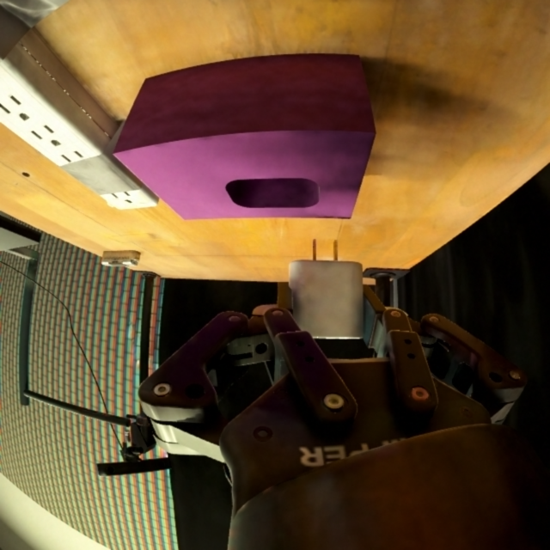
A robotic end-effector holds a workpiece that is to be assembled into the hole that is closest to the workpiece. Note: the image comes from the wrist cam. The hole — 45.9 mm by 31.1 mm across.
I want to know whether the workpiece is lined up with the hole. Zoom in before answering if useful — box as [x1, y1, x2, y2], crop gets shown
[240, 100, 530, 390]
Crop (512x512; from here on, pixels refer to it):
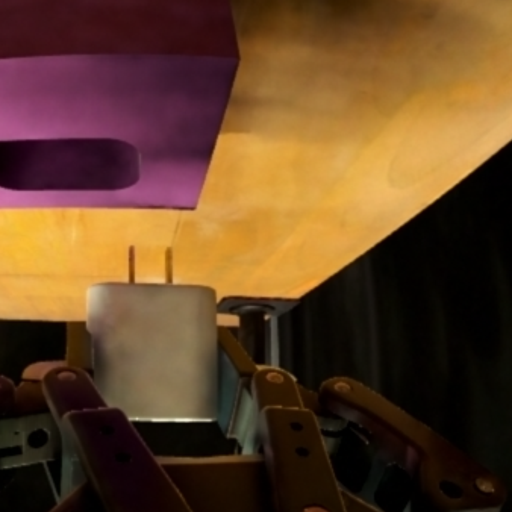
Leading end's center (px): (150,247)
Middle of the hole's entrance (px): (59,167)
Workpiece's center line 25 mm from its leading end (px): (150,319)
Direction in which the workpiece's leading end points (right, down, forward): [0.04, -0.98, 0.20]
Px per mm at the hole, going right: 3.5
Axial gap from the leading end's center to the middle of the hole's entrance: 11.3 mm
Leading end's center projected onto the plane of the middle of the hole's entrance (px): (150,216)
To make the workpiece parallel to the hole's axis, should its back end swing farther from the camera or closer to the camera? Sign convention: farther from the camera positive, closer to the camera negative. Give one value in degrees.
0
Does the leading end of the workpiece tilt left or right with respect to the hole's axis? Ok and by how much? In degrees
1° left
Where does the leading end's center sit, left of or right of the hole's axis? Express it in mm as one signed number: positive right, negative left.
+28.7
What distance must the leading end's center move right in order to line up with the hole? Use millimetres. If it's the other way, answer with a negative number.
-28.7
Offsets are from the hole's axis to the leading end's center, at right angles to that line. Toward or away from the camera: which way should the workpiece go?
Toward the camera
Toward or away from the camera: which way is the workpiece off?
Away from the camera
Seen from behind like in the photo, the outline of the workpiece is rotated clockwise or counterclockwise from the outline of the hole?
clockwise
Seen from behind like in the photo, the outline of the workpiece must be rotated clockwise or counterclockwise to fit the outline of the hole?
counterclockwise
